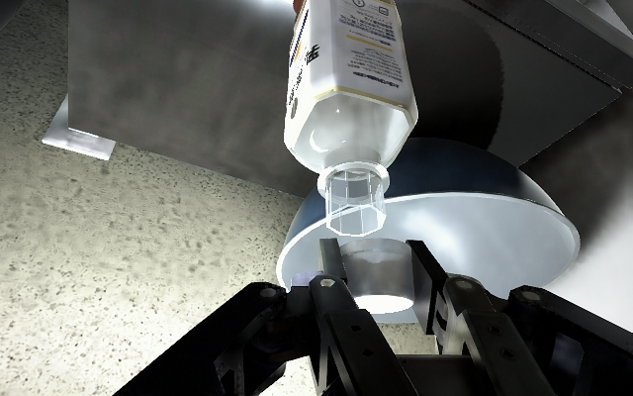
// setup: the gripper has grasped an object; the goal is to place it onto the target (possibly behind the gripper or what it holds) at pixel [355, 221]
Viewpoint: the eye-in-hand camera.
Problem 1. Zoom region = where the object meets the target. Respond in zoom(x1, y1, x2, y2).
zoom(270, 180, 420, 330)
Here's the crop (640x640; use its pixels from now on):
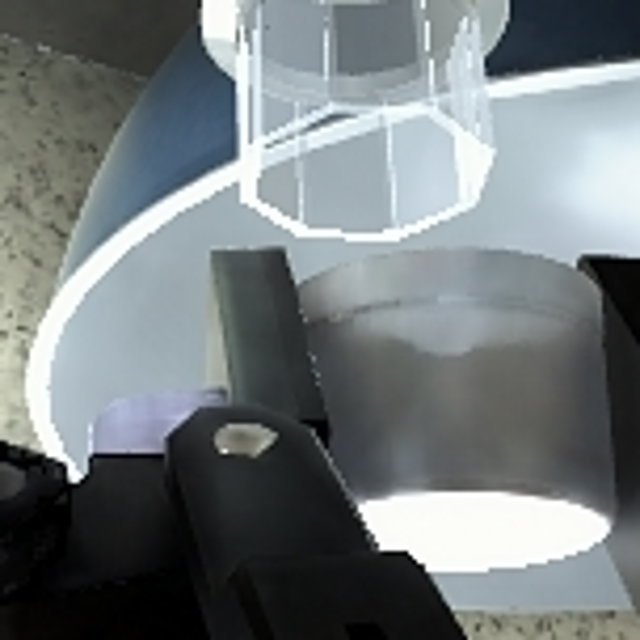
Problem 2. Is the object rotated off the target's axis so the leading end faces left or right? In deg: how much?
Right, 1°
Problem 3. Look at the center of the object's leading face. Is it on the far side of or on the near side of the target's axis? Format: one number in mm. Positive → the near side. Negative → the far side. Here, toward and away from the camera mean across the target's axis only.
-2.0
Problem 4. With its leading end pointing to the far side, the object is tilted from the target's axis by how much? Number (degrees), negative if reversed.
-6
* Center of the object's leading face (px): (435, 310)
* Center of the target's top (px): (364, 176)
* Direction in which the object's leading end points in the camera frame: [0.00, -0.87, 0.49]
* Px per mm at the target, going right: 9.9
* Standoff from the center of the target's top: 14.5 mm
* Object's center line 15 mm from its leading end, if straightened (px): (448, 457)
